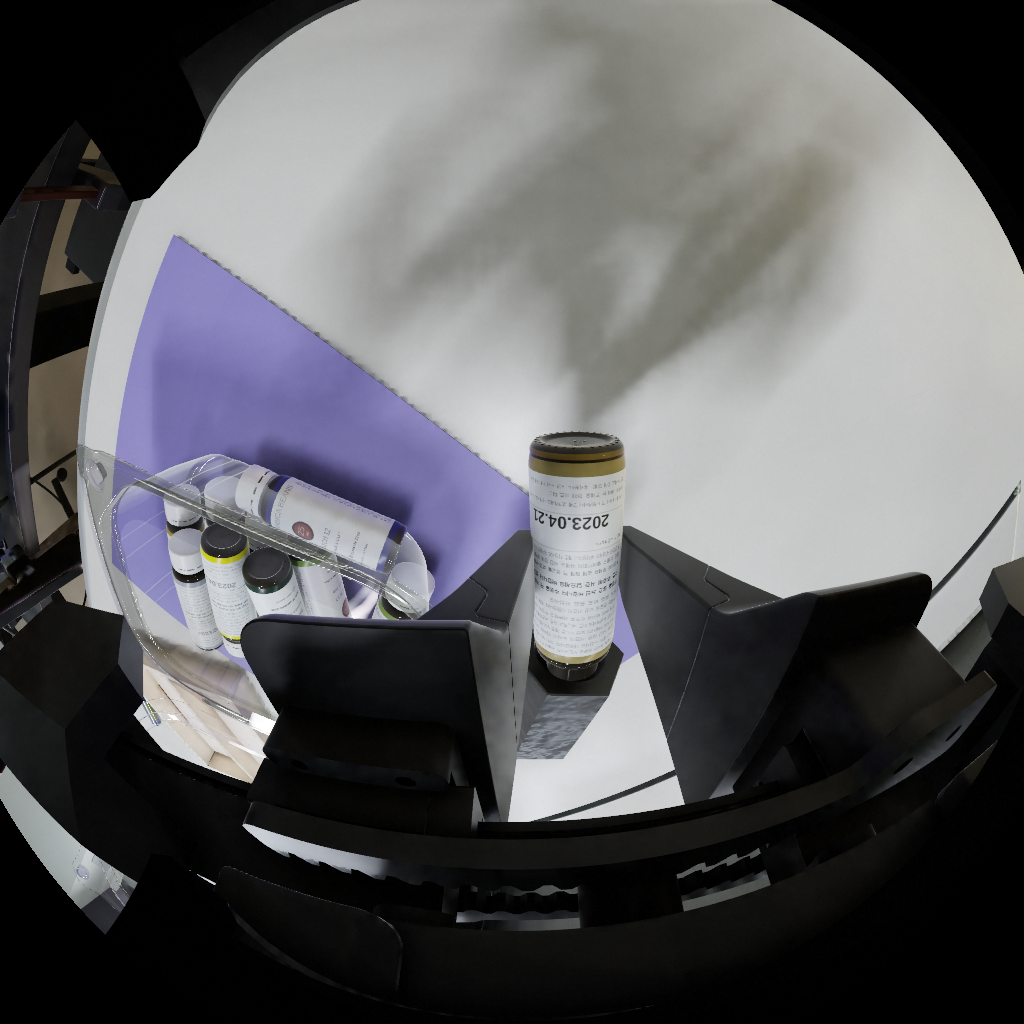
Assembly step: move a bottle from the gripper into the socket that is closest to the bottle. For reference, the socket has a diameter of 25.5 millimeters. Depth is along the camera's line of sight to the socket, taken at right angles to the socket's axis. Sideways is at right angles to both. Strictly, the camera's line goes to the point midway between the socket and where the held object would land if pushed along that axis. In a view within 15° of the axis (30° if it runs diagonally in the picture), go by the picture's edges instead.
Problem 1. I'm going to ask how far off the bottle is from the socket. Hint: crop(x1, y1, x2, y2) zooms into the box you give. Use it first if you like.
crop(360, 330, 790, 760)
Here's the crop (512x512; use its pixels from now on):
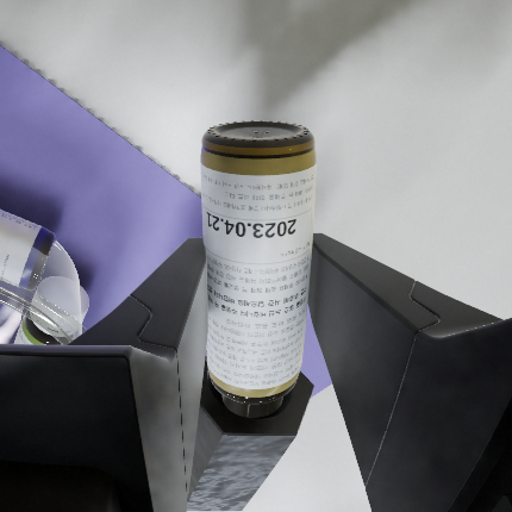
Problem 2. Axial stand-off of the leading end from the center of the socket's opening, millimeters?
5.0 mm
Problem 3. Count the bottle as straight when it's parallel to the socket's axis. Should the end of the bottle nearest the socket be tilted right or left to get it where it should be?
left
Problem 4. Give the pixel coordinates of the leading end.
(252, 396)
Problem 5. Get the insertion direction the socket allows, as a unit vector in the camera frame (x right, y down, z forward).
[-0.20, 0.84, 0.50]
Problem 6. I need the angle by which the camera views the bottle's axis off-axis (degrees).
47 deg
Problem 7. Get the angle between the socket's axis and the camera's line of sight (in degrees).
44 deg
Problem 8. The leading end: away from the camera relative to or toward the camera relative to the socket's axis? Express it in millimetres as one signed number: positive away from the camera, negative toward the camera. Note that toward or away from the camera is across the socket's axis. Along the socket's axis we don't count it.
-9.1
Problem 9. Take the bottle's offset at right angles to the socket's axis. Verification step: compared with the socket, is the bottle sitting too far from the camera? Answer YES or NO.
NO
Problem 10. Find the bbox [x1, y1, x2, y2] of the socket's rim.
[207, 350, 292, 418]
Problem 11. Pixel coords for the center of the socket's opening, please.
(250, 382)
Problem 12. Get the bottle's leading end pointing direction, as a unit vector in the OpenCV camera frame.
[0.05, 0.93, 0.37]
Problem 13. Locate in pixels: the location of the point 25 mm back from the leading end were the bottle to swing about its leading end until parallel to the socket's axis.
(284, 331)
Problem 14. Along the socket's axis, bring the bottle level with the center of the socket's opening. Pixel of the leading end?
(247, 407)
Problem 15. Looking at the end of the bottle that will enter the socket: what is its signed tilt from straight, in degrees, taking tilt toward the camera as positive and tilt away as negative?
2°
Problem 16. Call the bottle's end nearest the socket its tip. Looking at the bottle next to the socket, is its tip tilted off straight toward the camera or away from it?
Its tip is tilted off toward the camera.
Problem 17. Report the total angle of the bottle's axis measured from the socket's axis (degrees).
17 deg
